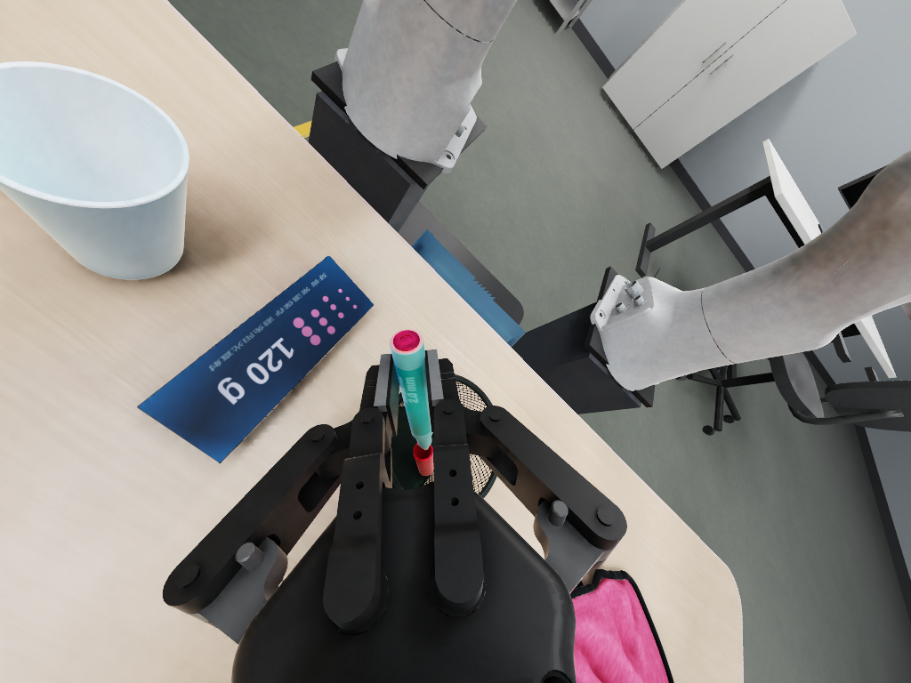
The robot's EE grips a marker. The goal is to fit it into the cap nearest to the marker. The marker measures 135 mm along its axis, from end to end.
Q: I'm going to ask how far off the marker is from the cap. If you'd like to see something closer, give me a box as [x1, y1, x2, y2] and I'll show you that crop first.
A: [370, 410, 470, 510]
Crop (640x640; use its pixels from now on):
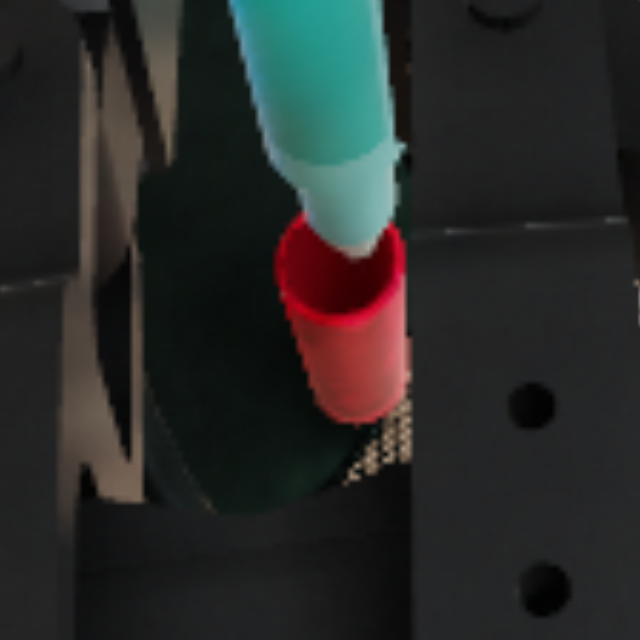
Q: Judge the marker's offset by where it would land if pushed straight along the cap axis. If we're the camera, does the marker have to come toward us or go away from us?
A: away from us
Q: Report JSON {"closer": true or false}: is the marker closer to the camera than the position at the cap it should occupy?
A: {"closer": true}
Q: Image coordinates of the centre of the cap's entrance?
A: (339, 260)
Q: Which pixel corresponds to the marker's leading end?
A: (358, 247)
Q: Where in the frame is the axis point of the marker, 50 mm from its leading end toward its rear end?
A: (326, 68)
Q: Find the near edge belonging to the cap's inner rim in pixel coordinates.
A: (348, 313)
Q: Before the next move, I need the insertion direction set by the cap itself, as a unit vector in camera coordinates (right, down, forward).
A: [-0.01, 0.65, 0.76]
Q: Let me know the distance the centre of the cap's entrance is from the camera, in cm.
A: 27.2 cm
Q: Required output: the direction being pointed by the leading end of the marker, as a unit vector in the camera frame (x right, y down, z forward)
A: [0.00, 0.64, 0.77]
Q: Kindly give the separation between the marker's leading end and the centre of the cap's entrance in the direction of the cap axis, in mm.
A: 7 mm
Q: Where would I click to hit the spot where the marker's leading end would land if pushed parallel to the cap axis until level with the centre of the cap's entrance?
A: (361, 268)
